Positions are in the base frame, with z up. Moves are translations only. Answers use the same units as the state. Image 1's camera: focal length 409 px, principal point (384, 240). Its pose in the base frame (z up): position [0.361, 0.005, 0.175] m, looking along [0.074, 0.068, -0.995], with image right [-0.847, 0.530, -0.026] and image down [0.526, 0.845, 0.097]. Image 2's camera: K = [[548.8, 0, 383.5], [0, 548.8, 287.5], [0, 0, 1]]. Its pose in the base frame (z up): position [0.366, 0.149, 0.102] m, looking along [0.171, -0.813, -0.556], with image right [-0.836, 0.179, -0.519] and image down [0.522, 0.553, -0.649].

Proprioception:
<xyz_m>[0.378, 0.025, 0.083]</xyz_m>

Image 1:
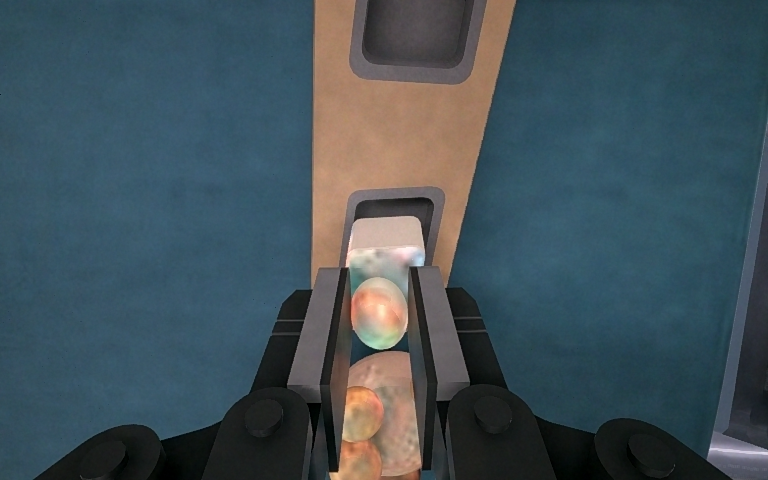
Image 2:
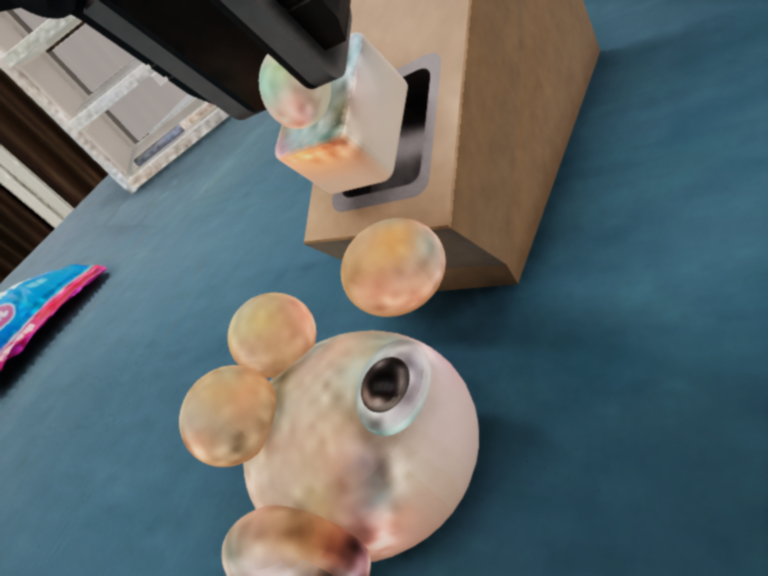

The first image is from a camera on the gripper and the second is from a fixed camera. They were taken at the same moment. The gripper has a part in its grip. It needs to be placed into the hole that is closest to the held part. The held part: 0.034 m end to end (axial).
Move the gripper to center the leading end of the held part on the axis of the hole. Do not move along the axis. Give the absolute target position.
[0.375, 0.024, 0.084]
